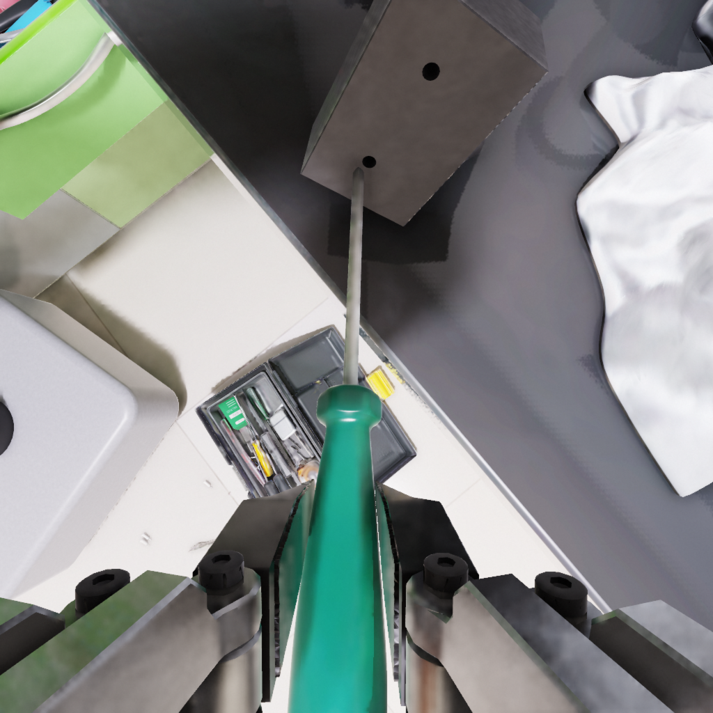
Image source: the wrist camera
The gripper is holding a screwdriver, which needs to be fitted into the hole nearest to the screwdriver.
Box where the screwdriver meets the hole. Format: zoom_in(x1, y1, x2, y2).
zoom_in(310, 140, 410, 240)
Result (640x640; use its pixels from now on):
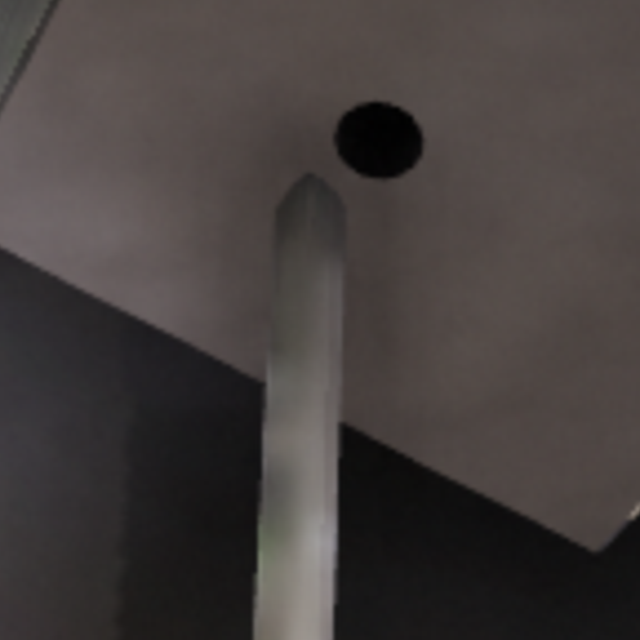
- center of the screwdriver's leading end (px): (310,193)
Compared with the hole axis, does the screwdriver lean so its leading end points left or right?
left
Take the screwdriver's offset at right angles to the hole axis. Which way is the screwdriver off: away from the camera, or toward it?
away
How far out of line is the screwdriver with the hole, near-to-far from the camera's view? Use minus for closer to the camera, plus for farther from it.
+2.5 mm
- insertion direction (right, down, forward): [0.11, -0.88, 0.46]
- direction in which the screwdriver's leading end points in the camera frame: [0.03, -0.90, 0.44]
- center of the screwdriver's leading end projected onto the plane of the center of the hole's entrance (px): (315,163)
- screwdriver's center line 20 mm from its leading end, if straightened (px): (274,417)
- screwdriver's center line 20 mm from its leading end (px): (303,422)
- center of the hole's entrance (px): (379,141)
